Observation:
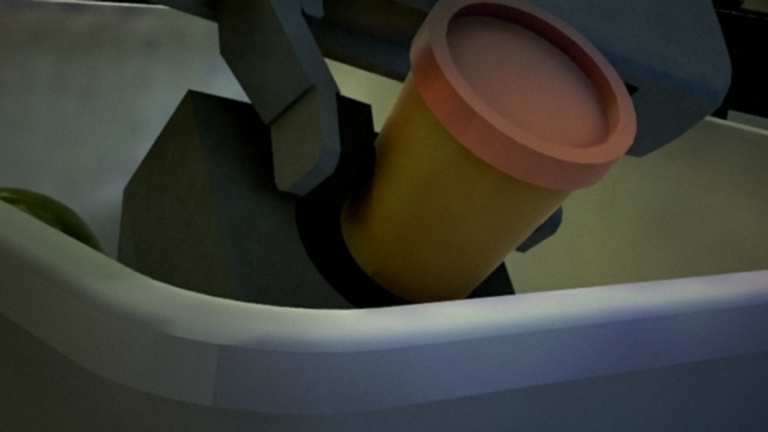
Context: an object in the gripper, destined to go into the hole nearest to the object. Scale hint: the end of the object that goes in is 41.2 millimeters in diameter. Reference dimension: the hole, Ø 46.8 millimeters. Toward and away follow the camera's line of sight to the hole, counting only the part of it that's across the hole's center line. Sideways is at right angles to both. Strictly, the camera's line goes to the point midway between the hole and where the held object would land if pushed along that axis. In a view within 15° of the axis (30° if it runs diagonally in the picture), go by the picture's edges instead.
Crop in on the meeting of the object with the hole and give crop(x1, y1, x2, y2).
crop(220, 20, 600, 400)
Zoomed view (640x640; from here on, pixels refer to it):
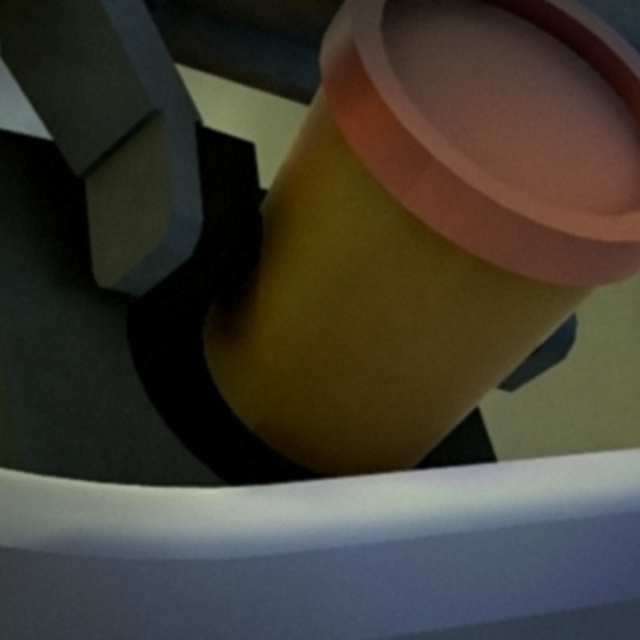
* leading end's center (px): [319, 377]
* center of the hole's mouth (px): [283, 380]
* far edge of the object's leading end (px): [370, 317]
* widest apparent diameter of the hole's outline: 355 px
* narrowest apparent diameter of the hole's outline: 218 px
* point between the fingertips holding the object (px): [348, 332]
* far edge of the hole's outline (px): [351, 301]
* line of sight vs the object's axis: 51.1 deg
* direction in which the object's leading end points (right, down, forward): [-0.45, 0.64, 0.62]
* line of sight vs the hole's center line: 51.9 deg
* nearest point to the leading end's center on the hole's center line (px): [288, 374]
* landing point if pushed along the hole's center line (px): [314, 383]
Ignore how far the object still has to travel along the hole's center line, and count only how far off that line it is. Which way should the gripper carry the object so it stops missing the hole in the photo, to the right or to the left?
It should carry it to the left.
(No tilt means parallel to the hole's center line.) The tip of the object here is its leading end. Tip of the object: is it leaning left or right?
Right.
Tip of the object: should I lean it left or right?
Left.
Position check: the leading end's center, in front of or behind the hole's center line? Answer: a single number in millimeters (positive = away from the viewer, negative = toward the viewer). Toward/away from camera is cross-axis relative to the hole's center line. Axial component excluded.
3.8
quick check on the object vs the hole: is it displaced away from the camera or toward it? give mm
away from the camera, 3.8 mm
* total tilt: 3.6 deg
